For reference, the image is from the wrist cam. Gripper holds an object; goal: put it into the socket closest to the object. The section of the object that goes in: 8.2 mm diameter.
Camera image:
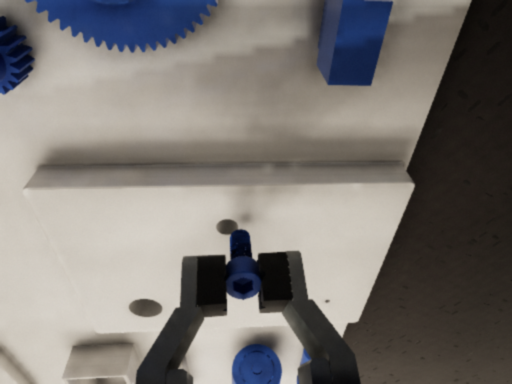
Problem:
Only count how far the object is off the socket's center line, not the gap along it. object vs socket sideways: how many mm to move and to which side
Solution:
5 mm, left
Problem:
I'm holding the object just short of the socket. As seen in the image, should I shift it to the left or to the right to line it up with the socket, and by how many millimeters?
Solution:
To the left, 5 mm
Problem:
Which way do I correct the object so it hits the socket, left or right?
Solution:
left
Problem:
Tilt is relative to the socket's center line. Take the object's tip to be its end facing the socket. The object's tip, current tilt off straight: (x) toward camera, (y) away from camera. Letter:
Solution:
y
